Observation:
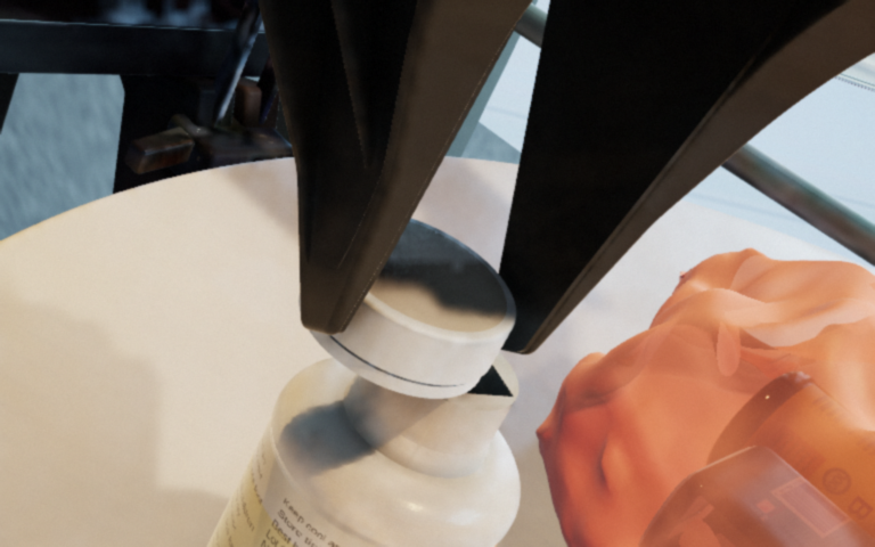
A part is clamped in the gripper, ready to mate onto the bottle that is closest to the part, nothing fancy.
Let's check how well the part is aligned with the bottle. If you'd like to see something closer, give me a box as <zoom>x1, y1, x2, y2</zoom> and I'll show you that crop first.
<zoom>100, 47, 600, 547</zoom>
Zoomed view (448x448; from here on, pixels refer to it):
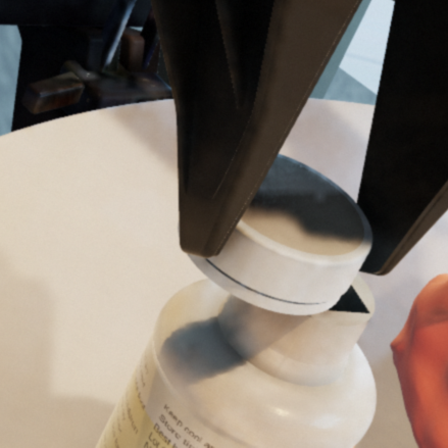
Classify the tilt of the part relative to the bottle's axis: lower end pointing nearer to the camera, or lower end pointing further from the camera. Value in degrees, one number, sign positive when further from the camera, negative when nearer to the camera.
1.4
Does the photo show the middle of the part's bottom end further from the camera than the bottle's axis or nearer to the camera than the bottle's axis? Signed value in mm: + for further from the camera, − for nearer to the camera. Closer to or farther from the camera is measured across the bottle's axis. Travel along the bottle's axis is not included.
-16.2
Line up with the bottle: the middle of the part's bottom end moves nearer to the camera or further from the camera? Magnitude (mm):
16.2 mm further
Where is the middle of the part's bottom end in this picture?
(261, 254)
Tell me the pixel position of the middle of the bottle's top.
(314, 280)
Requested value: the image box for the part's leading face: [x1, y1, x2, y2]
[177, 198, 341, 314]
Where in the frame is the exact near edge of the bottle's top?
(298, 312)
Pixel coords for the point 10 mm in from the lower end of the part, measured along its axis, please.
(280, 217)
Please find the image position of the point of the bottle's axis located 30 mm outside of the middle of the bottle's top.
(373, 174)
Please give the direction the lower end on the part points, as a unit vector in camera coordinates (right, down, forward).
[-0.41, 0.78, 0.47]
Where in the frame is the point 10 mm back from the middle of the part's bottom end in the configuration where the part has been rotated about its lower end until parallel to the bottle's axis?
(280, 217)
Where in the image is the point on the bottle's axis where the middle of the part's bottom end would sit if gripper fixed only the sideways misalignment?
(330, 251)
